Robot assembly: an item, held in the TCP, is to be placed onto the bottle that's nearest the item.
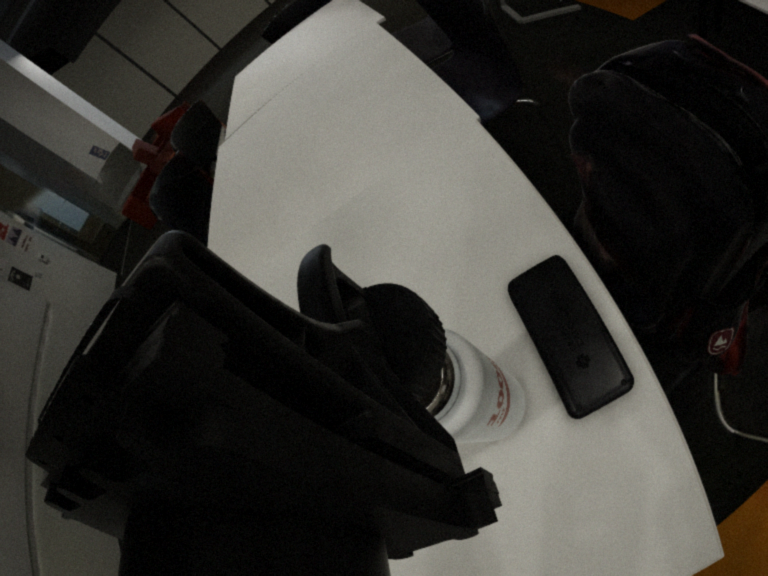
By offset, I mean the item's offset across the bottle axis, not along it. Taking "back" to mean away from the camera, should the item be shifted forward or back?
back
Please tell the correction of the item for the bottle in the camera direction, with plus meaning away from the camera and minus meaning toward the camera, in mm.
+9.6 mm
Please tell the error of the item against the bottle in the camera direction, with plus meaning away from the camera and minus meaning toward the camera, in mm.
-9.6 mm
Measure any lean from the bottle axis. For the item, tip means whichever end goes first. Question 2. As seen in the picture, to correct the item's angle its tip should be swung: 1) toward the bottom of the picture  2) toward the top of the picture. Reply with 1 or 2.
2
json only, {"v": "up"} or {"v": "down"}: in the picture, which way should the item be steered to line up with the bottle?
{"v": "down"}
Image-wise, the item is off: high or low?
High
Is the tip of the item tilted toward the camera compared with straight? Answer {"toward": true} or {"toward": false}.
{"toward": true}
